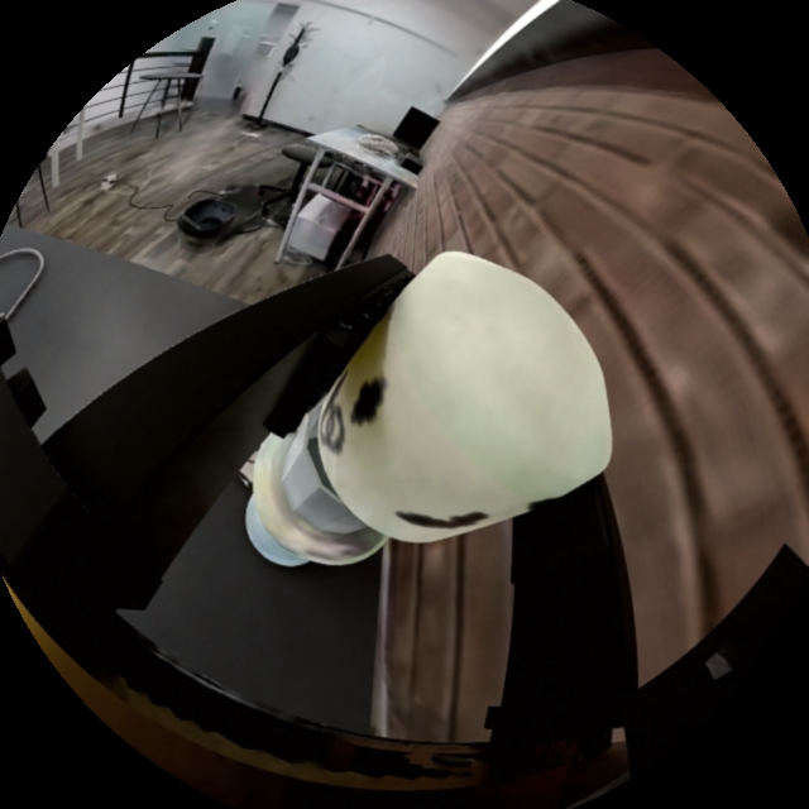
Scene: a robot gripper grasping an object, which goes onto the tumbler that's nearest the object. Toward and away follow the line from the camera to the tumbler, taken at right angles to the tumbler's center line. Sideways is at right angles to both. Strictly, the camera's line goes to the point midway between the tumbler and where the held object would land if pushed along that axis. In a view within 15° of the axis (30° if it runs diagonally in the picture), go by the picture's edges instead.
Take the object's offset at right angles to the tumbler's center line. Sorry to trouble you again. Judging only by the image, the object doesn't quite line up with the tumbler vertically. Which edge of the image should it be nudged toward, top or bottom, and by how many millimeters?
Top, 8.0 mm

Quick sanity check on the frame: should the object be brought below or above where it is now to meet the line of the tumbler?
Above
